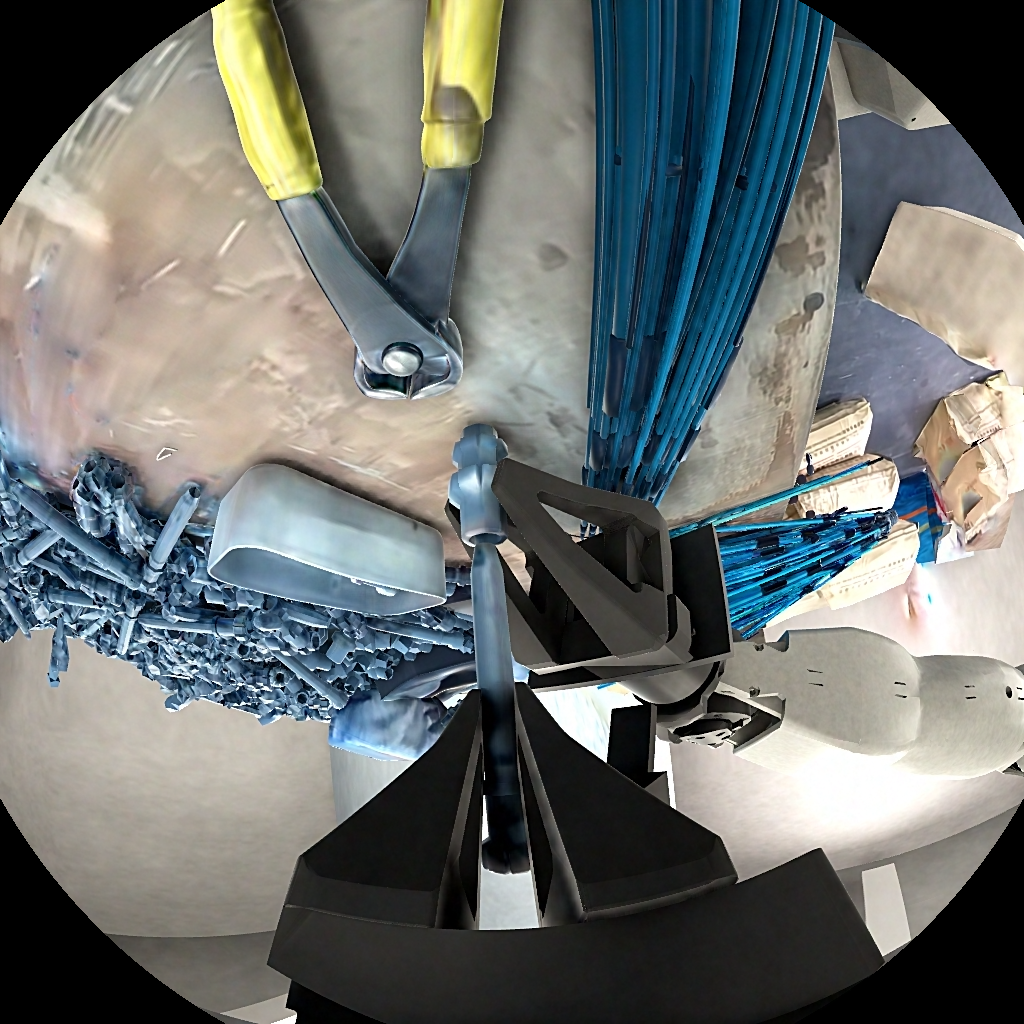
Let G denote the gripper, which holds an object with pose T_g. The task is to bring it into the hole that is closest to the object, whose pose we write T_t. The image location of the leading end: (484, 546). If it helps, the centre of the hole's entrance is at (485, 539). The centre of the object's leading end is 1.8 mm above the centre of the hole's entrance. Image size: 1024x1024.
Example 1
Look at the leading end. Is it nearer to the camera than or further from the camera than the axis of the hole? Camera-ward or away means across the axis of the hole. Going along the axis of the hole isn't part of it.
Further

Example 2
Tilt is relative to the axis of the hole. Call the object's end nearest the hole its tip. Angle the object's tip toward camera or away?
toward

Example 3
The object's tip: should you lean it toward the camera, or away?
toward
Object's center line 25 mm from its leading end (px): (490, 621)
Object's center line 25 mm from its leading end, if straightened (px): (490, 622)
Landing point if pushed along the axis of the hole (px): (484, 541)
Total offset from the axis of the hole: 2 mm
